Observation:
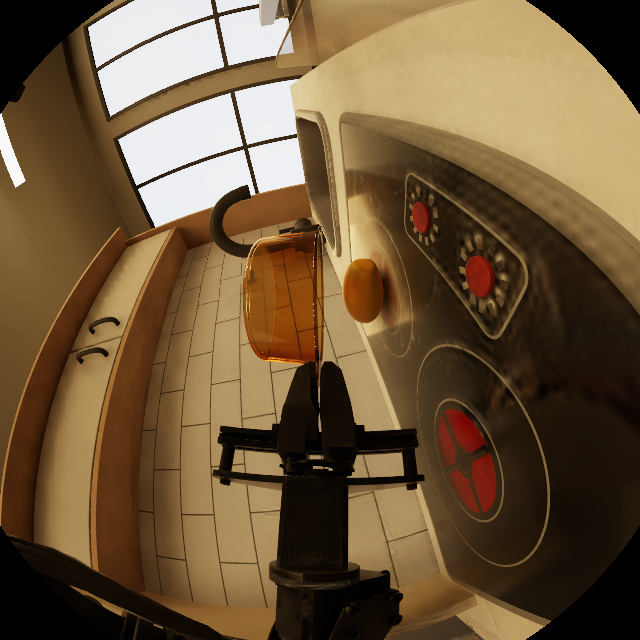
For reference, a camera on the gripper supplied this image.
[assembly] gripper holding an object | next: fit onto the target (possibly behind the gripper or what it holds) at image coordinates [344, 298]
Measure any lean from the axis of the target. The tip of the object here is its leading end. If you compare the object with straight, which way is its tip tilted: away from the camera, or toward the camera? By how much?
Toward the camera, 6 degrees
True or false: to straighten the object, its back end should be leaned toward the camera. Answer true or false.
true
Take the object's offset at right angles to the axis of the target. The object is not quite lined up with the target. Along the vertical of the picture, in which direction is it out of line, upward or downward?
Upward
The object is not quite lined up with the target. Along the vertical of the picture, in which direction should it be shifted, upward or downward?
Downward
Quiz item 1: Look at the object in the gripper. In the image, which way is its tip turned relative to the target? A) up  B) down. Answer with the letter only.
B
